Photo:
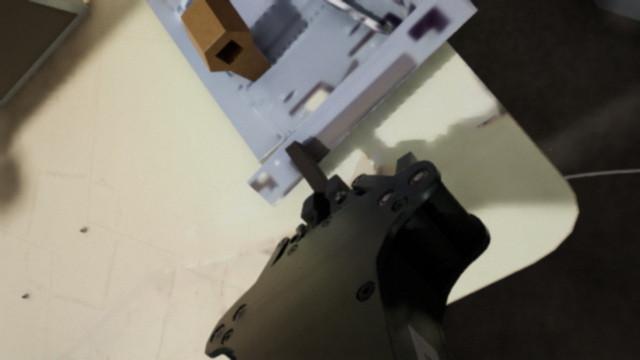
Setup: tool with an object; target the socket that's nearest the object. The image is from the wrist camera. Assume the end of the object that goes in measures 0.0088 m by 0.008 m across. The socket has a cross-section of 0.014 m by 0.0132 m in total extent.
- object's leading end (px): [293, 146]
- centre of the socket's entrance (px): [230, 52]
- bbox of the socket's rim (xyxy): [214, 39, 245, 65]
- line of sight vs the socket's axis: 52°
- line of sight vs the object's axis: 63°
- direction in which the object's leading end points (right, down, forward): [-0.54, -0.78, 0.32]
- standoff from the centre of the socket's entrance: 65.7 mm
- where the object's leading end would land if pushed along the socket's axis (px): [233, 56]
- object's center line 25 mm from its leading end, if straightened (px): [318, 184]
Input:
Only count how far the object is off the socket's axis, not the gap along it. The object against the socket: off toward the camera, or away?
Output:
away
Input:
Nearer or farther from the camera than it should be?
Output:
farther
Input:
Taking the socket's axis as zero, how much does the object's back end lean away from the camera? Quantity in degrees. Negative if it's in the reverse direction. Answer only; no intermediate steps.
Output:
-8
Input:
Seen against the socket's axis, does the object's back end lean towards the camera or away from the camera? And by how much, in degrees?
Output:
towards, 8°
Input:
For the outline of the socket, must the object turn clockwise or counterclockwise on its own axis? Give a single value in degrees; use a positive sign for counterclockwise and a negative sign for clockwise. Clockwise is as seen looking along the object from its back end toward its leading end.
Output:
0
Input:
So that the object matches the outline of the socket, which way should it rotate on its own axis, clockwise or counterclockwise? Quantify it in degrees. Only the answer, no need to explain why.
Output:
0°
